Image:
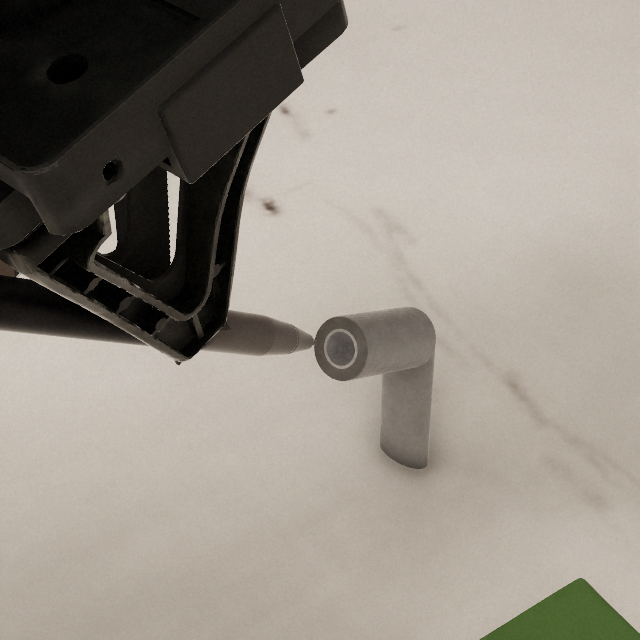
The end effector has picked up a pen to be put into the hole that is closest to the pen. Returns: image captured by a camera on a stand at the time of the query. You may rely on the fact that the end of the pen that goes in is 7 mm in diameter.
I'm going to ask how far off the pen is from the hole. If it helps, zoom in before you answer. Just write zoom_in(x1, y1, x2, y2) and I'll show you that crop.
zoom_in(240, 270, 390, 420)
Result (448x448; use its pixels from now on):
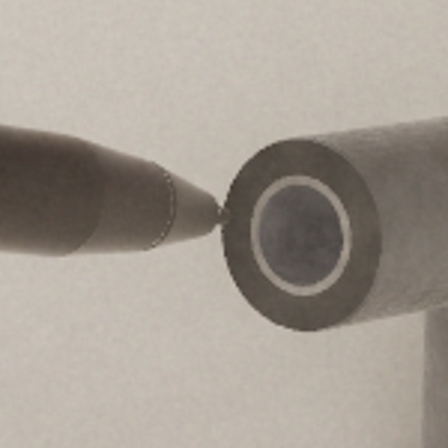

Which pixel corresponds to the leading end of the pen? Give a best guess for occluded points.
[227, 217]

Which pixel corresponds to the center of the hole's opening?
[300, 235]

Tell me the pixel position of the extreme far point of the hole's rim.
[258, 242]

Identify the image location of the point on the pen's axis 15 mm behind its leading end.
[111, 202]

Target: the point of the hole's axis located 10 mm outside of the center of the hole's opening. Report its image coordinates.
[228, 247]

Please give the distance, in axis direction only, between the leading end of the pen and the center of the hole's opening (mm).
11.8 mm

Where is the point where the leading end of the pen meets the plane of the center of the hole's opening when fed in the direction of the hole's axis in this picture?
[311, 203]

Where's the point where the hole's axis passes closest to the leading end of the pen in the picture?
[215, 249]

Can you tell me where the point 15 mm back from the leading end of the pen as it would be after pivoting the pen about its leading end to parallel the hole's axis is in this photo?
[112, 235]

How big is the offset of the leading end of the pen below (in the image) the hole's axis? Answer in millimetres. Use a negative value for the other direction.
-2.3

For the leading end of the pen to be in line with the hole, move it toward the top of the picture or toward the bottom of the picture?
Down

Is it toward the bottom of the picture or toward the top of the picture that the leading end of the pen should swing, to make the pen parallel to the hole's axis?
Up

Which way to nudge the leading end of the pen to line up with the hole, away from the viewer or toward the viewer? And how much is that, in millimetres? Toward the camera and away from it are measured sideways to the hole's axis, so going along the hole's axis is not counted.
Away, 1.6 mm

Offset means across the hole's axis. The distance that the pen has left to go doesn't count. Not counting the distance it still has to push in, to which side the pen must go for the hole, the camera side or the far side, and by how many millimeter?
To the far side, 1.6 mm.
